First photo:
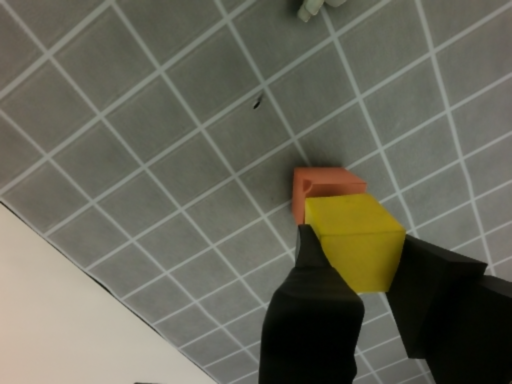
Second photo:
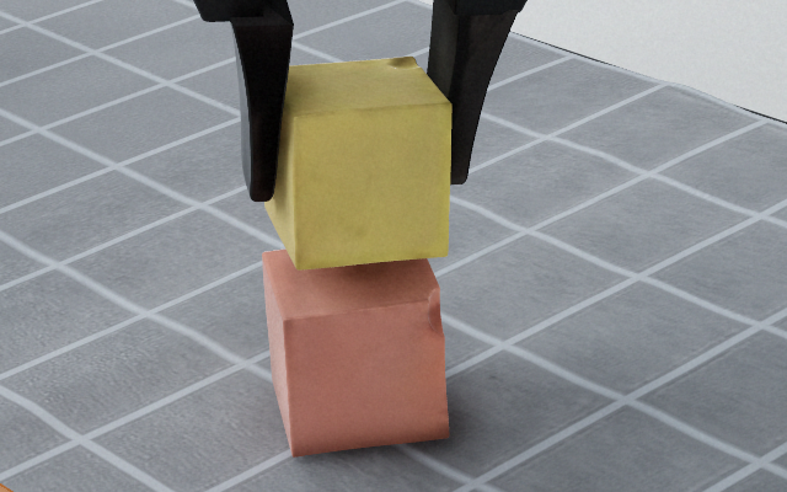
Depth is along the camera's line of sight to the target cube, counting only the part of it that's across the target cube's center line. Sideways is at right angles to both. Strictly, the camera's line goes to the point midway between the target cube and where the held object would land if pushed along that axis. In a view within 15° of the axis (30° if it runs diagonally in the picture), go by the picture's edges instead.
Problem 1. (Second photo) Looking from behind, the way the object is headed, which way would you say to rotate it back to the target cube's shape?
Clockwise.

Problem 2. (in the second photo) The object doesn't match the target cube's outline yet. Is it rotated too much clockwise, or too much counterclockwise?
It's rotated too much counterclockwise.

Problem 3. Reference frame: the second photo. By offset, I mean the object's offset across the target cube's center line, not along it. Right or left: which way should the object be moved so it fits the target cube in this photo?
left

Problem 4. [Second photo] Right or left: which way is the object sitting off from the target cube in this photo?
right

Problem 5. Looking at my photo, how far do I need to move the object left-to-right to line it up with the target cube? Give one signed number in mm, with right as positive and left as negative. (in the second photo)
-1.3 mm

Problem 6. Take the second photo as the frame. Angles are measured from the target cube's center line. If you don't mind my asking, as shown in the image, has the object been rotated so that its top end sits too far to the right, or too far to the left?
Its top end sits 4.6° too far to the right.

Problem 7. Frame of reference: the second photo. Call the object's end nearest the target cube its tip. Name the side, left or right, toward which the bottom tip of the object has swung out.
left

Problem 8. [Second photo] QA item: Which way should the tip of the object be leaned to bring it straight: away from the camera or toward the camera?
The tip should be leaned 2.3° away from the camera.

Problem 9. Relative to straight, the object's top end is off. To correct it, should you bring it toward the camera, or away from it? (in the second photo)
toward

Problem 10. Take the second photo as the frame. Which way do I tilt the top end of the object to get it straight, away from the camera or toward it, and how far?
Toward the camera, 2.3 degrees

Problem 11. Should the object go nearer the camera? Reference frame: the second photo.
Yes

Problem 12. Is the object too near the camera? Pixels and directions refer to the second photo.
No

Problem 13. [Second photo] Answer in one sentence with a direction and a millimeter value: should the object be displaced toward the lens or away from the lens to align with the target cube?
It should be displaced 3.4 mm toward the lens.

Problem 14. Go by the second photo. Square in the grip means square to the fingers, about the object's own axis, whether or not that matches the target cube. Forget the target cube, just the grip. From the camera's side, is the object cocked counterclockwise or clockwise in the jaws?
counterclockwise

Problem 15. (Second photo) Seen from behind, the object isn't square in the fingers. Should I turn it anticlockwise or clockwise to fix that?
clockwise

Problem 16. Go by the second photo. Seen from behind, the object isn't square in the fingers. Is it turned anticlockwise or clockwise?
anticlockwise
